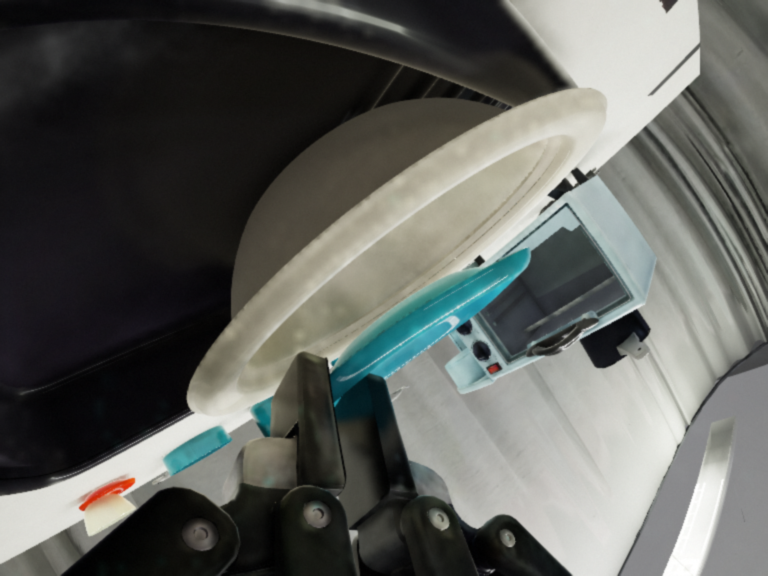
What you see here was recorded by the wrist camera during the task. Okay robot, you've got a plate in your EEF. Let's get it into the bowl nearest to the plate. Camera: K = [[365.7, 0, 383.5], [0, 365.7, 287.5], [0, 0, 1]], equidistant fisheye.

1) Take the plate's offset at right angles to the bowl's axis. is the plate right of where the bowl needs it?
no

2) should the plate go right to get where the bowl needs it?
yes

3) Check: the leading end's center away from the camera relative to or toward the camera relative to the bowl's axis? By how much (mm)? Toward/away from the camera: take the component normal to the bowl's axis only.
Hard to tell from this view: probably between 1 mm away and 13 mm away. I'd look again from closer, or from another side.

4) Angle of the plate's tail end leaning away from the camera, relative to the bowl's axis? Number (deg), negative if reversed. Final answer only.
-6

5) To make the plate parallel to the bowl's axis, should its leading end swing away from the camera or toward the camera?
toward
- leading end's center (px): (400, 320)
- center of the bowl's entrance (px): (420, 281)
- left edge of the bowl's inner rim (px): (260, 397)
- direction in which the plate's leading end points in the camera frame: [-0.57, -0.78, 0.26]
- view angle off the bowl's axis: 84 degrees
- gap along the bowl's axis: 6 mm
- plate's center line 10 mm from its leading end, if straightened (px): (417, 342)
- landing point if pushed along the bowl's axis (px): (391, 306)
